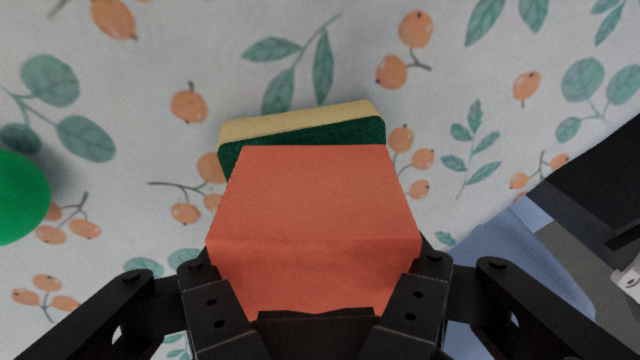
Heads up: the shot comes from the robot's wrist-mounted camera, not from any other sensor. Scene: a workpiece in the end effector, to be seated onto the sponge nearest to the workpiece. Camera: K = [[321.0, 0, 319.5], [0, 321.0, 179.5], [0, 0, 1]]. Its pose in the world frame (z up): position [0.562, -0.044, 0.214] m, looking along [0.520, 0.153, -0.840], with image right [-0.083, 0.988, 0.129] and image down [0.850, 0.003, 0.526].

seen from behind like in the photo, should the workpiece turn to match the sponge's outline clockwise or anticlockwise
anticlockwise
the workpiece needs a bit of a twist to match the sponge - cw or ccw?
ccw
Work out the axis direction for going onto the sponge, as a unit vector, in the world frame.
[0.00, 0.00, -1.00]
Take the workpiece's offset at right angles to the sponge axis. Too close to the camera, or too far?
Too close.
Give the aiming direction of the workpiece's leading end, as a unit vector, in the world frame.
[-0.02, 0.10, -0.99]
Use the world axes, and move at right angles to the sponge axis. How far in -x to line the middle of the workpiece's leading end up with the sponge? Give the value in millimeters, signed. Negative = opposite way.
-8.3
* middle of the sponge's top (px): [309, 178]
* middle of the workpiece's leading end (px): [315, 199]
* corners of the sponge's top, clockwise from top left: [213, 148], [386, 116], [388, 203], [243, 231]
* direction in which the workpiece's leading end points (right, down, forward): [-0.03, -0.54, 0.84]
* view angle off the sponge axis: 32°
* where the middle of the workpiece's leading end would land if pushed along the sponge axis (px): [309, 167]
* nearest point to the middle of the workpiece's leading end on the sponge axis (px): [316, 211]
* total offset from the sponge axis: 8.4 mm
